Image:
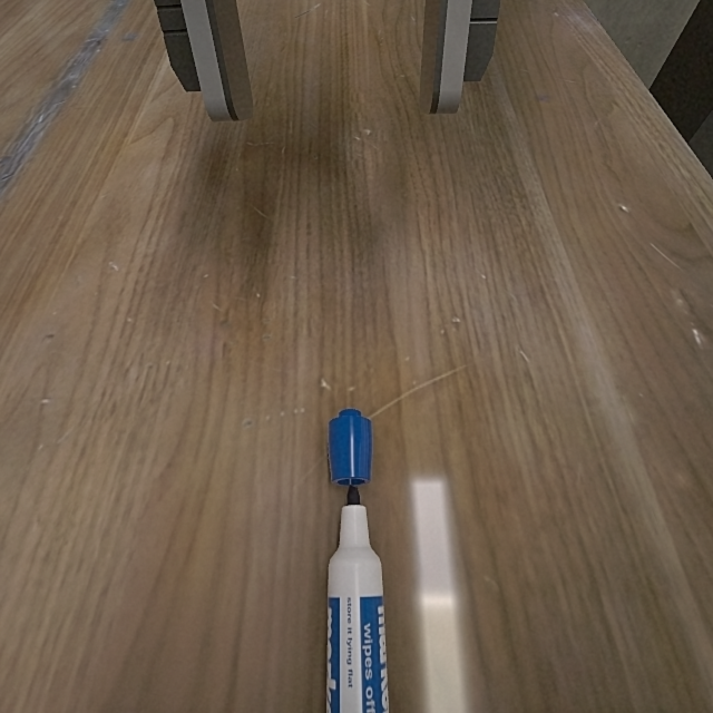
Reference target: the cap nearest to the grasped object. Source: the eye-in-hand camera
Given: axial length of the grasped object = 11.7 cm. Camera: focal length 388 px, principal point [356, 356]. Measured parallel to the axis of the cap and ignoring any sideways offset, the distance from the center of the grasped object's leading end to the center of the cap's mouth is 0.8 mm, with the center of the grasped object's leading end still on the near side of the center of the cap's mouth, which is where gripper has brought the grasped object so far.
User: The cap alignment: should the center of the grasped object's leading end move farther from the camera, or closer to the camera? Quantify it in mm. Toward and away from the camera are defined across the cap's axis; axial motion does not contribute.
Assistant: 2 mm farther

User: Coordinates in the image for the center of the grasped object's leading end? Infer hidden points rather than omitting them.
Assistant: [351, 483]

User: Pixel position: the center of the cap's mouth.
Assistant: [351, 482]

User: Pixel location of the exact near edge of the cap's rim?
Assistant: [351, 478]

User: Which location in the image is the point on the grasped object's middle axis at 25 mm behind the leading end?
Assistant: [353, 557]

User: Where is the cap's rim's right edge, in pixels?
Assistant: [365, 481]

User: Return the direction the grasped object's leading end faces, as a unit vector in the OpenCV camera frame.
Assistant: [-0.02, -0.87, 0.50]

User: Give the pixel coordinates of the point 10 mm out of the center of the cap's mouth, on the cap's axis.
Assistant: [351, 509]

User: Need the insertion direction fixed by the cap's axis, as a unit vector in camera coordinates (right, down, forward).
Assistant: [-0.02, -0.87, 0.50]

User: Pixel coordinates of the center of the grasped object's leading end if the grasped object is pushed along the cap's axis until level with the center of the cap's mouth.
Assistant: [351, 481]

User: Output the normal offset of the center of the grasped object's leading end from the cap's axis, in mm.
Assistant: 2
